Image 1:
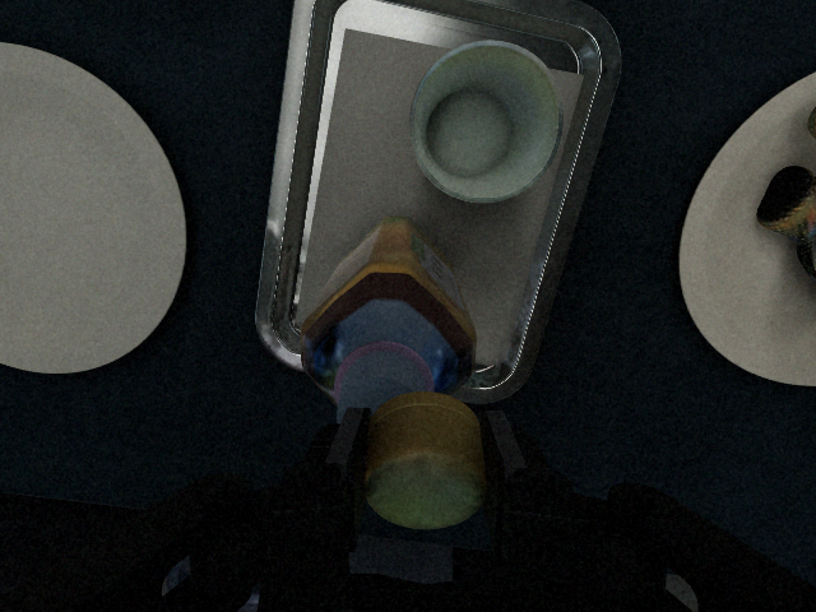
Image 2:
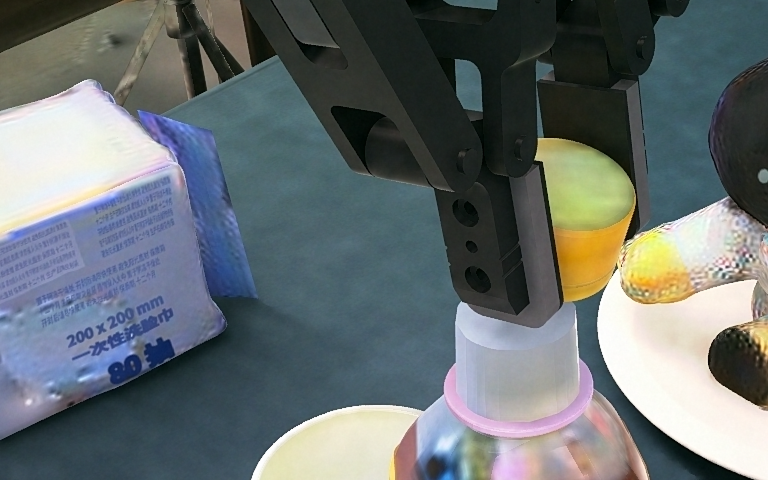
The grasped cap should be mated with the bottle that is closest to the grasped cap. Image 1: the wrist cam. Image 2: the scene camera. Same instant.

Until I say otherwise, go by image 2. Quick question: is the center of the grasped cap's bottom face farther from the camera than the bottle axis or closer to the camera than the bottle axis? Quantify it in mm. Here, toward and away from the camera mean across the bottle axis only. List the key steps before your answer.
Image 2: leading end at x=543, y=251, bottle at x=515, y=314
Image 1: leading end at x=424, y=432, bottle at x=380, y=418
Let g be the gap along the axis, d the offset away from image 2's camera, and s the offset to the right in image 2
s ≈ 6.9 mm
In image 2 it looks 13.6 mm out along the axis: 0.82 g + 0.58 d - 0.01 s = 13.6
In image 1 it looks 2.4 mm out along the axis: 0.48 g - 0.58 d + 0.66 s = 2.4
Solving: g = 8.9 mm, d = 11.0 mm
Final answer: 11.0 mm farther
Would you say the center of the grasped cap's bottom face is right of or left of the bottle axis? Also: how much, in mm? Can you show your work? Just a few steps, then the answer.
Leading end at x=543, y=251, bottle at x=515, y=314
Gap along the axis ≈ 8.9 mm
Pushed straight on, it lands at x=545, y=284
Its miss has a component of 30.9 px right
Scale that way ≈ 4.48 px/mm
Offset = 30.9 / 4.48 = 6.9 mm
Final answer: 6.9 mm right
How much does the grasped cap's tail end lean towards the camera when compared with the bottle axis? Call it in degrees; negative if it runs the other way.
10
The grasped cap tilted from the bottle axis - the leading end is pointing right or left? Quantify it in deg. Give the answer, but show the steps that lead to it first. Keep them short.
Leading end at x=543, y=251
20 mm back along its center line: x=563, y=184
If it were straight, that would be at x=540, y=174
The difference has a component of 22.4 px right
At about 4.66 px/mm, that's 22.4 / 4.66 = 4.8 mm
Its tail end leans asin(4.8 / 20) = 14° that way, so its leading end points left
Final answer: 14° left
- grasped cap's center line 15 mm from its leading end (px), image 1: x=424, y=475
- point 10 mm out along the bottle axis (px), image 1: x=378, y=435
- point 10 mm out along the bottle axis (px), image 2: x=513, y=276
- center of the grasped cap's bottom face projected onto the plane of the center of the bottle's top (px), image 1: x=423, y=417
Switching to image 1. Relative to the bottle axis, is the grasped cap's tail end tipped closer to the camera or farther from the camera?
farther
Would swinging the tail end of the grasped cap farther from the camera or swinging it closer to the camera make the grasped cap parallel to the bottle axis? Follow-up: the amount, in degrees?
17° closer
